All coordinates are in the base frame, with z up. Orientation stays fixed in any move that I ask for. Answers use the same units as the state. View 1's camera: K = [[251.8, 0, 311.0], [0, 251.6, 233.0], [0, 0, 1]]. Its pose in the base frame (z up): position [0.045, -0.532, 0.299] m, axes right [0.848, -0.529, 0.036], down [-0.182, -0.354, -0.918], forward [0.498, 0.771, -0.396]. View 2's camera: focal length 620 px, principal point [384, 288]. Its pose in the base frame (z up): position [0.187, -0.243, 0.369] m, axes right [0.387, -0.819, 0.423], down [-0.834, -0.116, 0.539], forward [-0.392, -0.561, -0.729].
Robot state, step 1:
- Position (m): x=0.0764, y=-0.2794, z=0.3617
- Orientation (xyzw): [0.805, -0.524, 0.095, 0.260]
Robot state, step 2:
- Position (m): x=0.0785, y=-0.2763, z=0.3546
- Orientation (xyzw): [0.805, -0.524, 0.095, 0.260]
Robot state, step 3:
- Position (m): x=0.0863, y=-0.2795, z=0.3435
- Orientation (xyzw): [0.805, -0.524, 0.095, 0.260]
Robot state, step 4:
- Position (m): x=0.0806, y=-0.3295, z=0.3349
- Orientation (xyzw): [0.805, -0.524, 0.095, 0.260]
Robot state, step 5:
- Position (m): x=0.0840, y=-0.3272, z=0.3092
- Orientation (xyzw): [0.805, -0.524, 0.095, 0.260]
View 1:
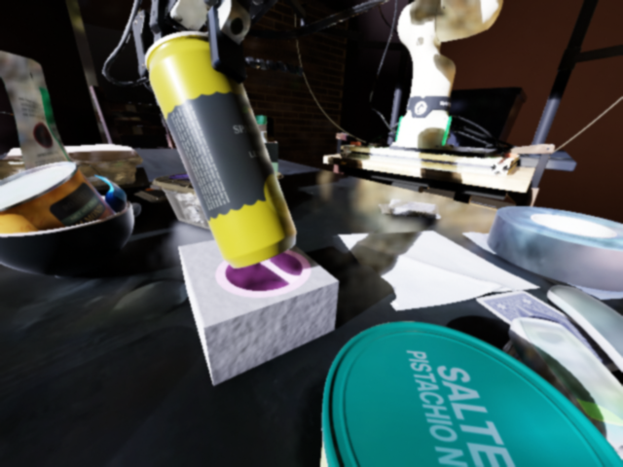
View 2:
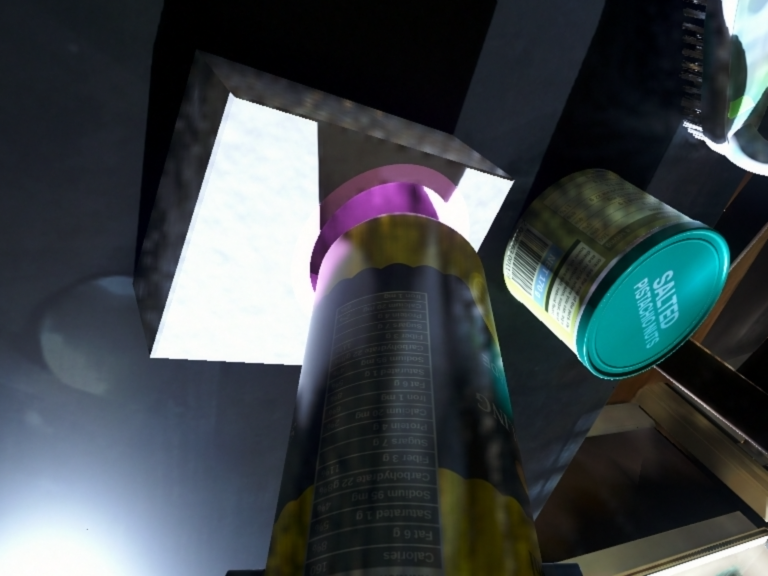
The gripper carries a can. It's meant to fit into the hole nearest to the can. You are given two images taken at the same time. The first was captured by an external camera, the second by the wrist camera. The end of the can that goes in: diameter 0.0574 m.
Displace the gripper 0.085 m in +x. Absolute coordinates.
x=0.1690, y=-0.3272, z=0.3092

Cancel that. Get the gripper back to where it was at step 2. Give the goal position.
x=0.0785, y=-0.2763, z=0.3546
